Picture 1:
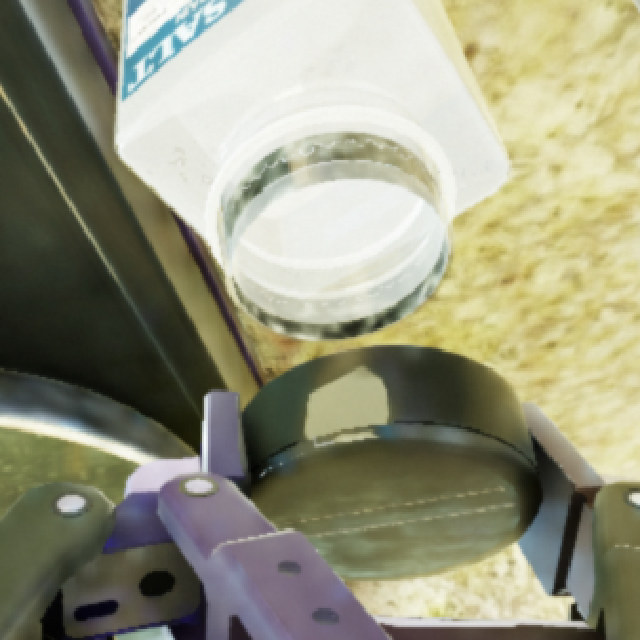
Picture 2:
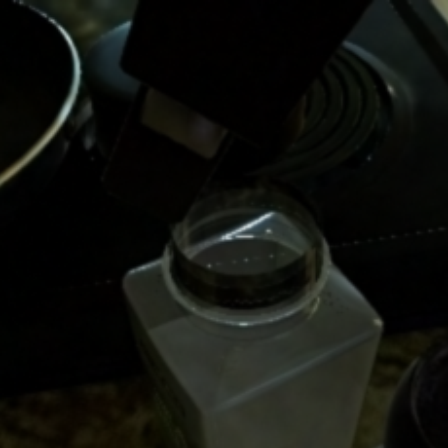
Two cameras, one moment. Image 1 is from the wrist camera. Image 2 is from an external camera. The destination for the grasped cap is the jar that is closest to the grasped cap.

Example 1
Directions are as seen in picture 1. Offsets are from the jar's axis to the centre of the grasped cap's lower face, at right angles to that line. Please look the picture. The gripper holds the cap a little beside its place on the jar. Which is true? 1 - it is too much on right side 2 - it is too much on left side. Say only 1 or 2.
1
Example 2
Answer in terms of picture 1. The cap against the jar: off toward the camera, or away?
away
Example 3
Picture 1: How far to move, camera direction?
11 mm toward the camera.
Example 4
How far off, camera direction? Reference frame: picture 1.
11 mm too far from the camera.
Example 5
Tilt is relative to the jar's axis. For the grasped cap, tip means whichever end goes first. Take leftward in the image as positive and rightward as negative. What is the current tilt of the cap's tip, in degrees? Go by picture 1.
-4°
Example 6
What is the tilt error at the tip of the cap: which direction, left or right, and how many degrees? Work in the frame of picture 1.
Right, 4°
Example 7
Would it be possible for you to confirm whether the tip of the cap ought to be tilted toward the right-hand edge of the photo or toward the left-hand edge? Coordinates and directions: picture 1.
It ought to be tilted toward the left-hand edge.
